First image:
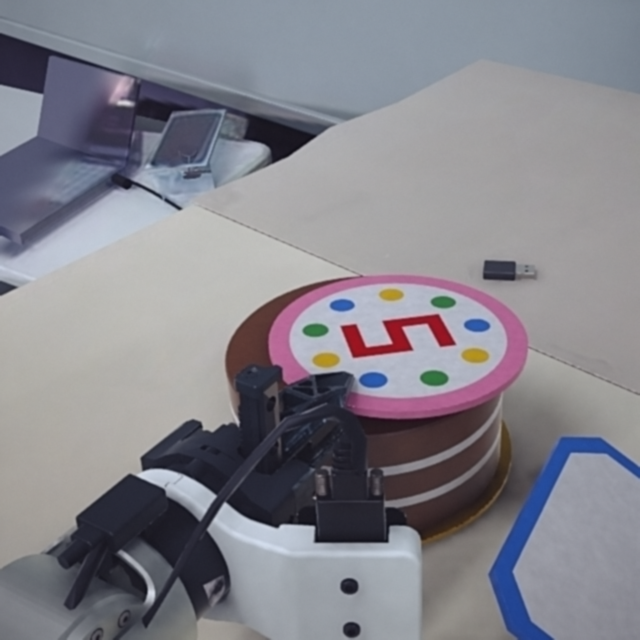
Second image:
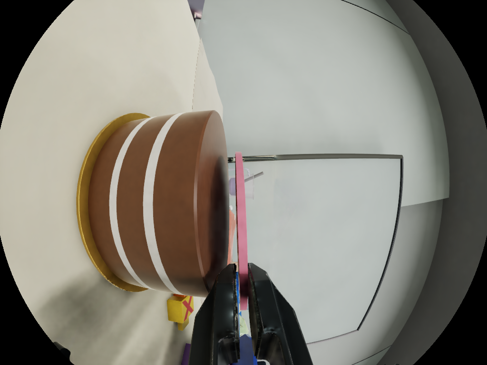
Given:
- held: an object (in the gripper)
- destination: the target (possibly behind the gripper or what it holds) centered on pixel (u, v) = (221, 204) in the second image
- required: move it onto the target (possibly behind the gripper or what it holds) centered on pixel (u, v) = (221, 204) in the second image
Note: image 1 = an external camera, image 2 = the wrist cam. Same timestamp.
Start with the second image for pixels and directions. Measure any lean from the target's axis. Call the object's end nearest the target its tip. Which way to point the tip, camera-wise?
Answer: Away from the camera.
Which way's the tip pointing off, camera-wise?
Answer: Toward the camera.
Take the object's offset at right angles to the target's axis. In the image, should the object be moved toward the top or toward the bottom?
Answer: Top
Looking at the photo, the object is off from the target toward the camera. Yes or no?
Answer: No
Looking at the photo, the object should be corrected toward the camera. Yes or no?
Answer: Yes
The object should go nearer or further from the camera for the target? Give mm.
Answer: Nearer, 5.8 mm.
